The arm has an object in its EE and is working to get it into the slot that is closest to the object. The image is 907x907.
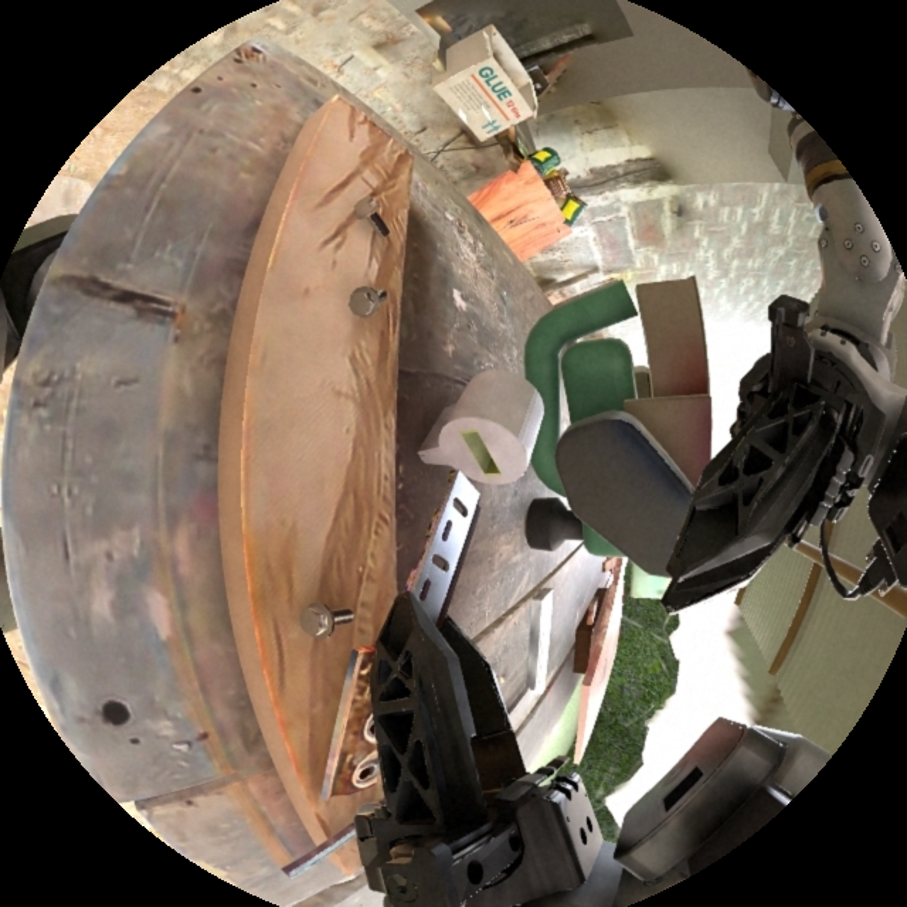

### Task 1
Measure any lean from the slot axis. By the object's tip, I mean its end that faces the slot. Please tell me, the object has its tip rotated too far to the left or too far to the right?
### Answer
Too far to the left.
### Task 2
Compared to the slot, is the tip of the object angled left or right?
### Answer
Left.
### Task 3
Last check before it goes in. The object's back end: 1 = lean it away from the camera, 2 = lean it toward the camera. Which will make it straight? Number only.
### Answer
2
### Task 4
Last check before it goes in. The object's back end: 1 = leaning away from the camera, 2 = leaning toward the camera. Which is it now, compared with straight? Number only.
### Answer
1
